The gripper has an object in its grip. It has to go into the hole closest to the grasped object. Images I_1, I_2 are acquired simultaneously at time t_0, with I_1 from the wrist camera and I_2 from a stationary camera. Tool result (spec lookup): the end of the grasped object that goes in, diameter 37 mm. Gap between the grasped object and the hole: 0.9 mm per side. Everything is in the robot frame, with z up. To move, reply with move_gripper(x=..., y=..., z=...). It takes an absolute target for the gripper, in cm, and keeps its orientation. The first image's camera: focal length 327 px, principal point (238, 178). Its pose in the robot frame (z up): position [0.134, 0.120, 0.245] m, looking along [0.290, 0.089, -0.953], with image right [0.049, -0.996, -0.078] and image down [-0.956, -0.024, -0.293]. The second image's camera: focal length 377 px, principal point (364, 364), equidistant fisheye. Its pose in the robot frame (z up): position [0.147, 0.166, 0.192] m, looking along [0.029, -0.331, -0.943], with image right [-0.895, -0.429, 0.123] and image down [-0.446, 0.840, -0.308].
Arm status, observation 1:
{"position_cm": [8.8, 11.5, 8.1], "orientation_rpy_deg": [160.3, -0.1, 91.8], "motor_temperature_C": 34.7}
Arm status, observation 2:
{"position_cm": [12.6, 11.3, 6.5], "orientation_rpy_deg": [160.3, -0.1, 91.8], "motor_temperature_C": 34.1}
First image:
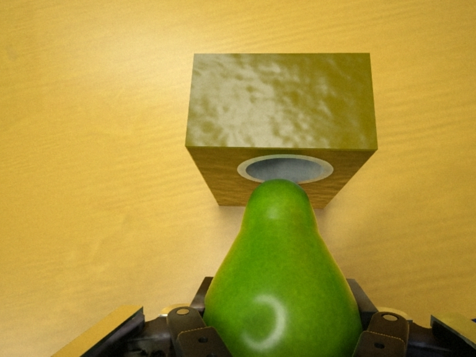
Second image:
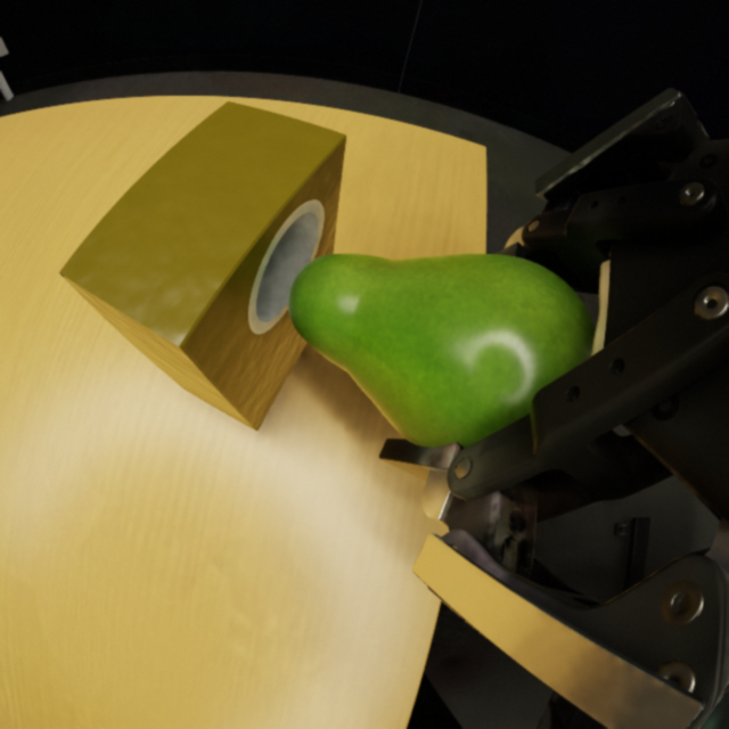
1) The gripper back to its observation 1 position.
move_gripper(x=8.8, y=11.5, z=8.1)
